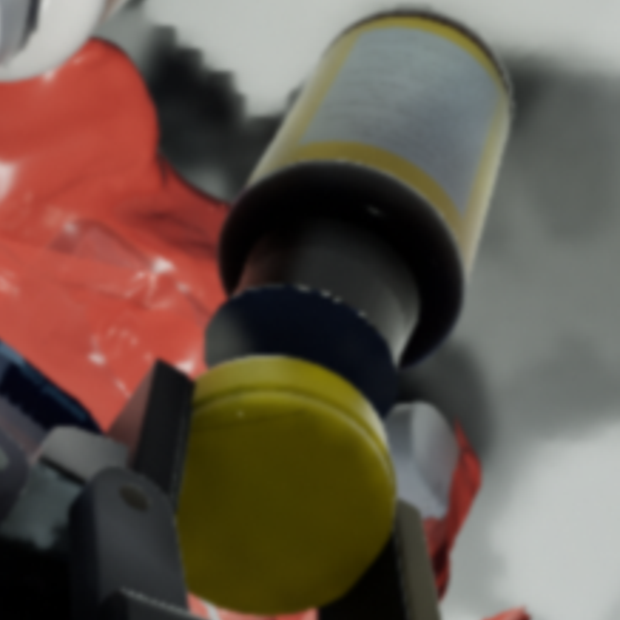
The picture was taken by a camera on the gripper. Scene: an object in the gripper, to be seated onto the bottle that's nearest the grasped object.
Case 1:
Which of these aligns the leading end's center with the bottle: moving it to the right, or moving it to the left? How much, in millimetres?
1.6 mm left
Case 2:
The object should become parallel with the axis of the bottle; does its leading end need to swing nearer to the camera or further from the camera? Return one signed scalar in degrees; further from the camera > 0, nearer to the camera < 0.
-19
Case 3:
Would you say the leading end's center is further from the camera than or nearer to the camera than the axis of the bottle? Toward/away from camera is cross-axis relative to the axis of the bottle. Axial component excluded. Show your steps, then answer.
Leading end at (268, 463), bottle at (298, 368)
Gap along the axis ≈ 19.5 mm
Pushed straight on, it lands at (300, 386)
Its miss has a component of 16.1 px further from the camera
Scale that way ≈ 4.07 px/mm
Offset = 16.1 / 4.07 = 4.0 mm
Answer: Further
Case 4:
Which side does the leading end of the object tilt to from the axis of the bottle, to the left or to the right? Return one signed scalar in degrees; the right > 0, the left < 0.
-11
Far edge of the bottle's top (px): (271, 433)
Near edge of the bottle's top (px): (329, 295)
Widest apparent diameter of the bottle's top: 205 px
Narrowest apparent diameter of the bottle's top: 148 px
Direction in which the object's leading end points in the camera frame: [0.00, -0.37, 0.93]
